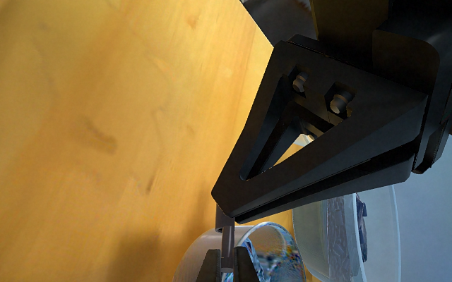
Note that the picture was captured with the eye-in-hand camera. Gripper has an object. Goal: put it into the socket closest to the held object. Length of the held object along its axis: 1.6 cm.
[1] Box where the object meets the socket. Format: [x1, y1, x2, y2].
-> [180, 182, 280, 282]
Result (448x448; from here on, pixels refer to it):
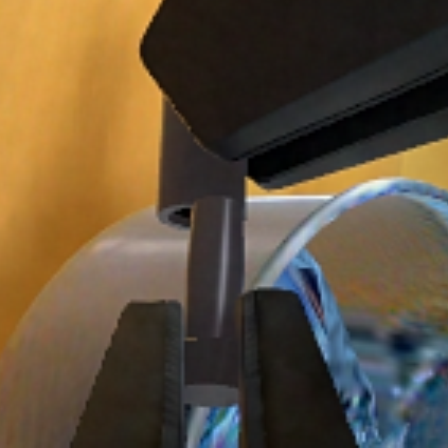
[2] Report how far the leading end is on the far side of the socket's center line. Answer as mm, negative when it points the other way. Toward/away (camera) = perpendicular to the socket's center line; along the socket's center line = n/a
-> -6.1
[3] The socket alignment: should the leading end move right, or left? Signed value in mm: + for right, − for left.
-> -1.5
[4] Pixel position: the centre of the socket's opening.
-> (201, 217)
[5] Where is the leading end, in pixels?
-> (218, 206)
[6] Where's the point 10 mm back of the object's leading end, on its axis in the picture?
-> (213, 320)
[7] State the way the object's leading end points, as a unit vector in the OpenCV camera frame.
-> [0.05, -0.74, 0.67]
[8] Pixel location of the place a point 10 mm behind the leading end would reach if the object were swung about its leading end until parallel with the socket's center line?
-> (213, 323)
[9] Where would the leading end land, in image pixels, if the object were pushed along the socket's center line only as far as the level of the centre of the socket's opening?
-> (218, 196)
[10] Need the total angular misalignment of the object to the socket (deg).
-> 5
